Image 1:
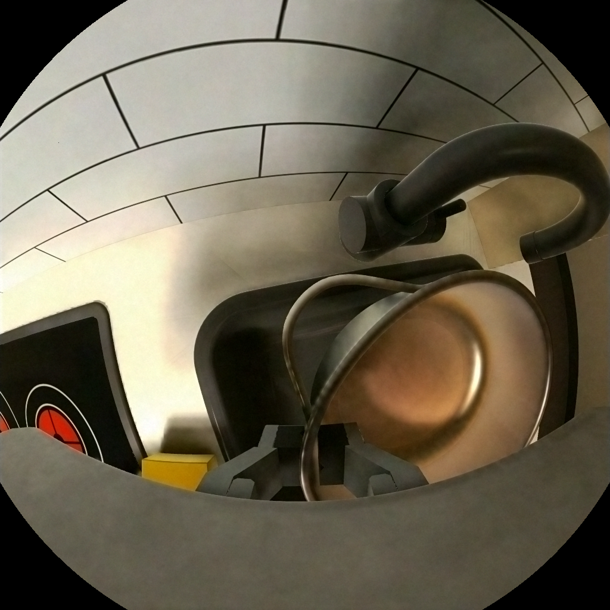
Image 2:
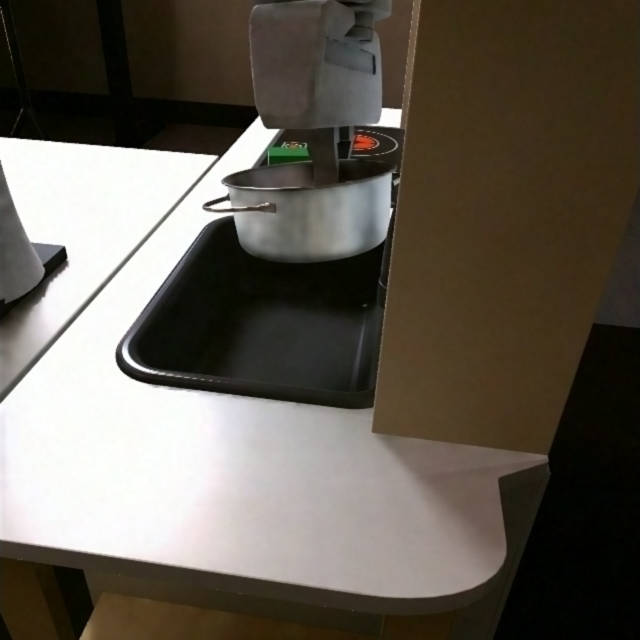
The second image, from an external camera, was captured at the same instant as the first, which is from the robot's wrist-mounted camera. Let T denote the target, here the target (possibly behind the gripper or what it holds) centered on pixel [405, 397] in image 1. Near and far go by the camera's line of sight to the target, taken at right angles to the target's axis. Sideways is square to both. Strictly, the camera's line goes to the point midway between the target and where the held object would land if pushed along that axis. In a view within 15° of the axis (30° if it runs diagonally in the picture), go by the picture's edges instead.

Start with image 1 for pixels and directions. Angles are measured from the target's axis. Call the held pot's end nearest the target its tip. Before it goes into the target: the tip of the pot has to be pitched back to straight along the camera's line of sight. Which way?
Toward the lens

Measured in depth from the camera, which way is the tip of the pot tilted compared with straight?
Away from the camera

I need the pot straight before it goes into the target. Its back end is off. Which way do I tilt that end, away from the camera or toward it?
Away from the camera.

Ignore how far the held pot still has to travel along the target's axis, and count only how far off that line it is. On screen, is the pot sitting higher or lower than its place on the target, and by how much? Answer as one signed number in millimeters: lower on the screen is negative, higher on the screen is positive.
+5 mm

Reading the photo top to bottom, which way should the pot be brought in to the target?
Toward the bottom

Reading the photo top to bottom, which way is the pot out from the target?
Toward the top

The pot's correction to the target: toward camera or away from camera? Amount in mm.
Away from camera, 22 mm.

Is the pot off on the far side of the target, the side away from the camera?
No

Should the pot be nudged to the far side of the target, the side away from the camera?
Yes

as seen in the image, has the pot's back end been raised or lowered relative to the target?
it's been lowered.

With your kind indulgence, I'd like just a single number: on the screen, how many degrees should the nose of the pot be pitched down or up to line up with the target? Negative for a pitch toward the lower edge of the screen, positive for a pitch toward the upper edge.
-12.5°

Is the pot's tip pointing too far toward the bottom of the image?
No
